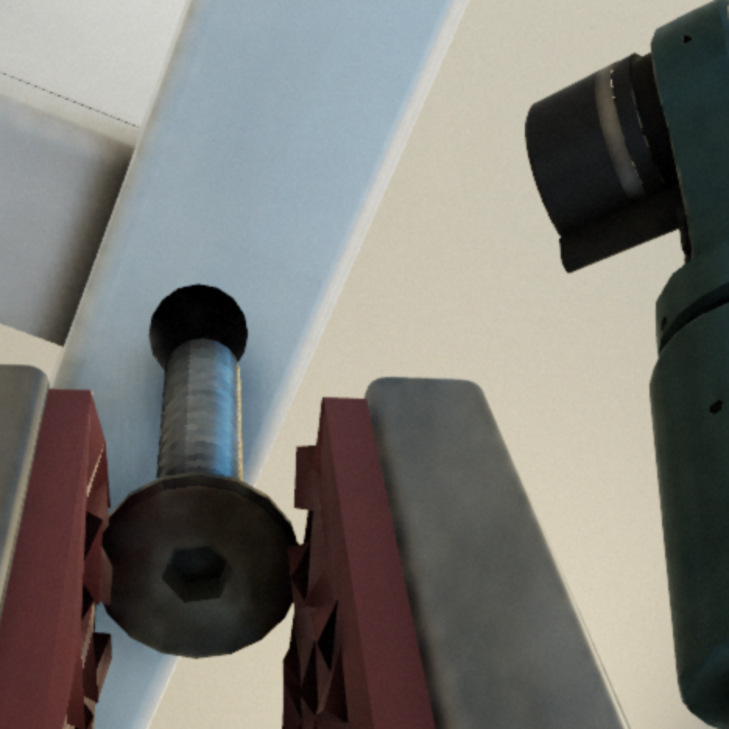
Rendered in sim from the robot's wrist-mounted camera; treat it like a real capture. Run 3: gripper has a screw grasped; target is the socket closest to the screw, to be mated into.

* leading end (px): [202, 371]
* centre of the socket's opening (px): [198, 334]
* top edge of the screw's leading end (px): [202, 334]
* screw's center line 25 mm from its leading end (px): [197, 565]
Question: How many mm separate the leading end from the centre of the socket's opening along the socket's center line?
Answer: Hard to tell when looking along the axis: about 0 to 9 mm. A look from the side would help.
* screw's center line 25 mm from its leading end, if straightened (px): [206, 514]
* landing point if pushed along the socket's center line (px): [201, 357]
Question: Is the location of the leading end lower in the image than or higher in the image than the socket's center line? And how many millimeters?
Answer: lower, 1.5 mm
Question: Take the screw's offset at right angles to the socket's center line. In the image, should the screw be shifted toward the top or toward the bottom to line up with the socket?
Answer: Toward the top
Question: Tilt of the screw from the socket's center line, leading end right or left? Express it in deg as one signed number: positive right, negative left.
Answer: 1
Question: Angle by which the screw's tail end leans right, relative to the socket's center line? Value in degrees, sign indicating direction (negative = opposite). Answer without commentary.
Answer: -1
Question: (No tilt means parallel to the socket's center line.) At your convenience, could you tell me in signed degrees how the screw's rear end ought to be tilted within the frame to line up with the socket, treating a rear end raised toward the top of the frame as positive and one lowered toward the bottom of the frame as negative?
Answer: +6°
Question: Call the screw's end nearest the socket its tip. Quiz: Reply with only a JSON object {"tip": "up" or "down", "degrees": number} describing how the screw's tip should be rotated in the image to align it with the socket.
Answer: {"tip": "down", "degrees": 6}
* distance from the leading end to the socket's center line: 1.5 mm
